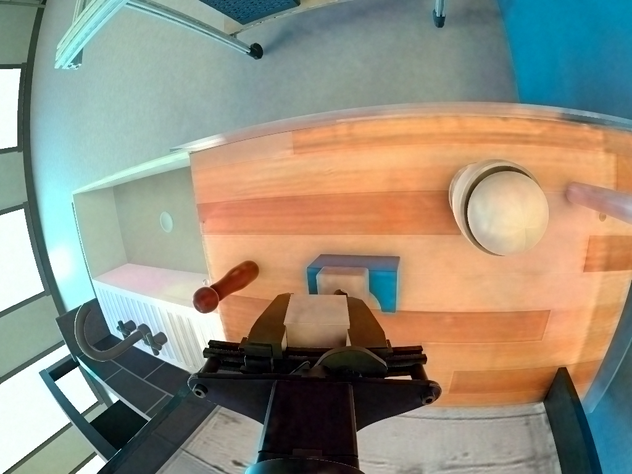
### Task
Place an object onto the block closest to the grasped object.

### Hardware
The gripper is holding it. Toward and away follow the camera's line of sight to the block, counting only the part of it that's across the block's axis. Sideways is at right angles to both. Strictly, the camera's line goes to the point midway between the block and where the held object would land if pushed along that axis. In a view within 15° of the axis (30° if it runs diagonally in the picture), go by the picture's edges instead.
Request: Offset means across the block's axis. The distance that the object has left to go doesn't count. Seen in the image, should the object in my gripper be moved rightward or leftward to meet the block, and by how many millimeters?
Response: Rightward, 4.9 mm
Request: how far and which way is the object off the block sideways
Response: 4.9 mm left
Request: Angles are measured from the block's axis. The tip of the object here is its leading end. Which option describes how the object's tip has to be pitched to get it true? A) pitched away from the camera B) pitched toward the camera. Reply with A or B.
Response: B
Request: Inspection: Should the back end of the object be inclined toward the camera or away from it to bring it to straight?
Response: The back end should be inclined 9° away from the camera.
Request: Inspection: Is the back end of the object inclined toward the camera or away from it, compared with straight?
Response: The back end is inclined 9° toward the camera.
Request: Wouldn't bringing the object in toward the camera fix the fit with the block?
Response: Yes
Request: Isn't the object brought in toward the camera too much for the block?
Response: No
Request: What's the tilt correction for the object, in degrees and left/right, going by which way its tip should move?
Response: 16° right
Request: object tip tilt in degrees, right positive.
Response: -16
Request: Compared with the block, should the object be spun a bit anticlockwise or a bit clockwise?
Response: anticlockwise
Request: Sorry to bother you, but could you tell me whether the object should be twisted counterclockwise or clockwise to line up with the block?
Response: Counterclockwise
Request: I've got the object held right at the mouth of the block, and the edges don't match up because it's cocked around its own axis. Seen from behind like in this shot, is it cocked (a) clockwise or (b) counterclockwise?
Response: a
